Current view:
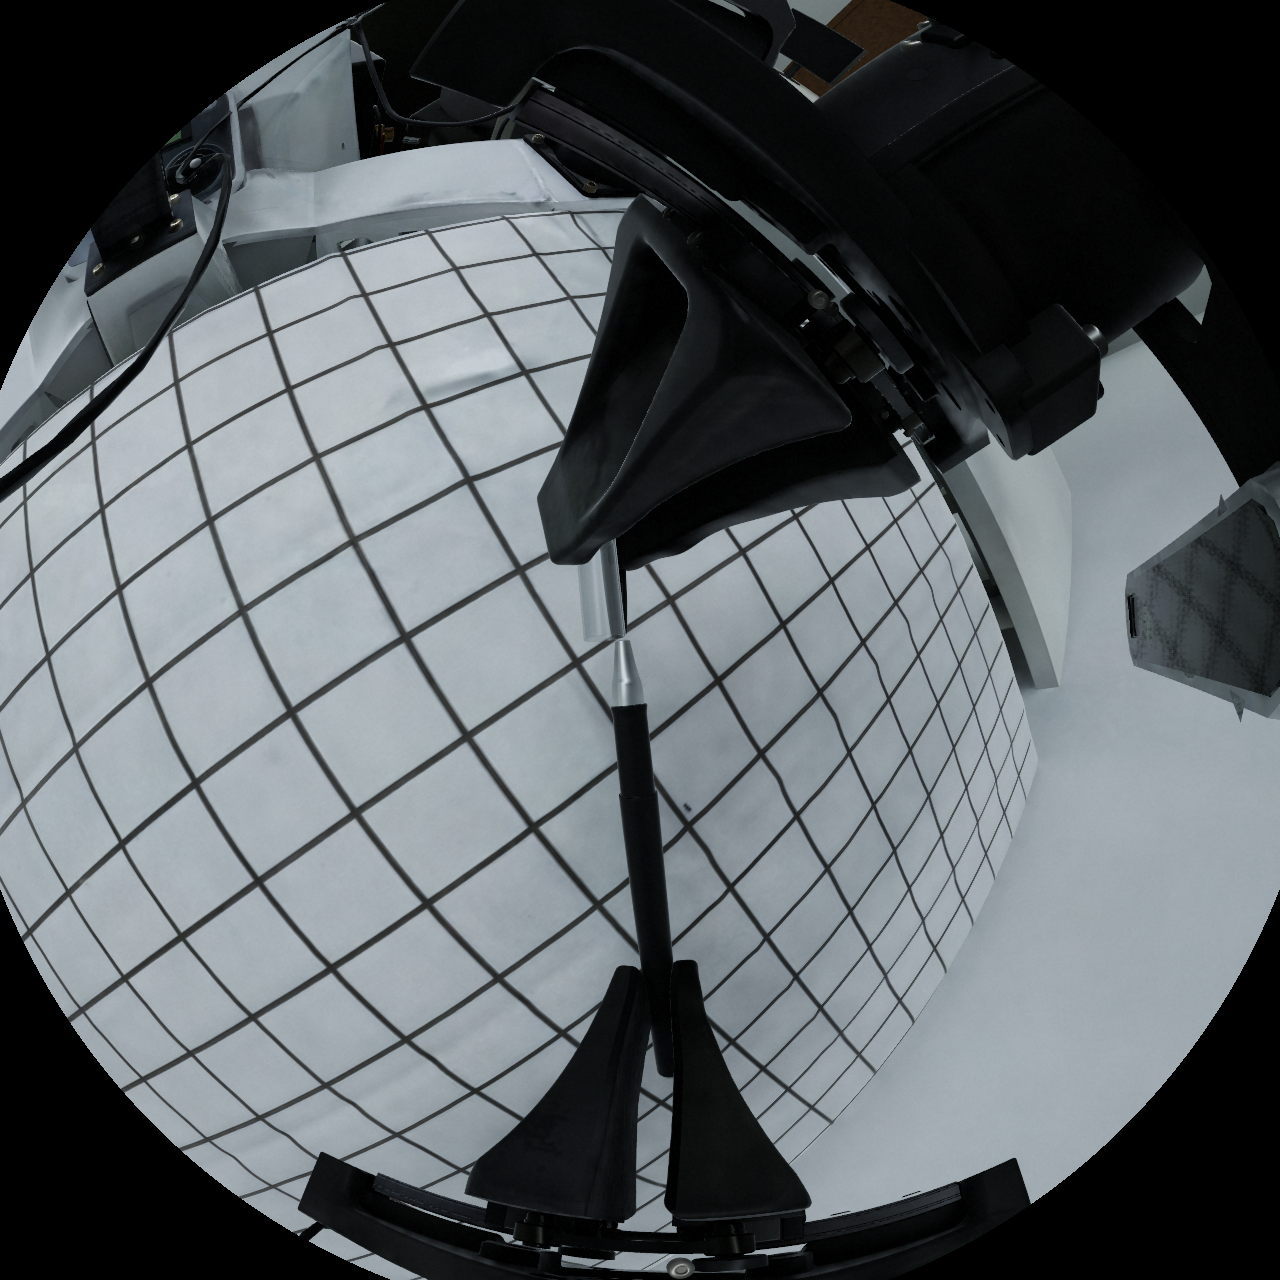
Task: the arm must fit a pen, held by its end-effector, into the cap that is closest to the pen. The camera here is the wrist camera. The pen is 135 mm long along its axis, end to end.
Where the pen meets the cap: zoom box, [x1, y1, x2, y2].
[550, 590, 730, 770]
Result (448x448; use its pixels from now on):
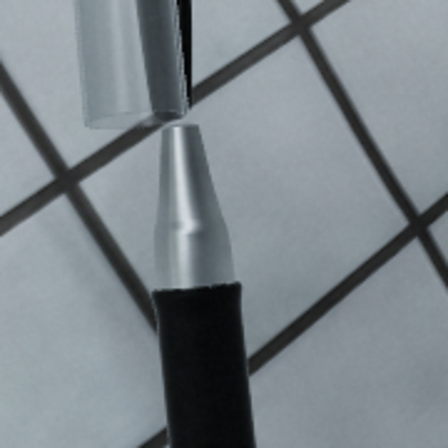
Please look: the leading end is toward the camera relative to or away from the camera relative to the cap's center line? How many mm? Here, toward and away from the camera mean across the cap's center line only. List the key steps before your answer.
Leading end at x=179, y=124, cap at x=136, y=120
Gap along the axis ≈ 0.5 mm
Pushed straight in, it lands at x=179, y=119
Its miss has a component of 3.6 px away from the camera
Scale that way ≈ 1.55 px/mm
Offset = 3.6 / 1.55 = 2.3 mm
Final answer: away, 2.3 mm
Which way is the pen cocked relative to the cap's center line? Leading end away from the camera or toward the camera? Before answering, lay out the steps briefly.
If it were straight, the pen would be seen about 82° from end-on
It's seen about 86° from end-on
Its back end leans 86 - 82 = 4° away from the camera, so its leading end points toward the camera
Final answer: toward
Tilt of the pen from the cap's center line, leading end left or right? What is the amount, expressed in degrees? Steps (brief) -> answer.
Leading end at x=179, y=124
20 mm back along its center line: x=201, y=335
If it were straight, that would be at x=202, y=336
The difference has a component of 1.2 px left
At about 10.69 px/mm, that's 1.2 / 10.69 = 0.1 mm
Its back end leans asin(0.1 / 20) = 0° that way
Final answer: 0°
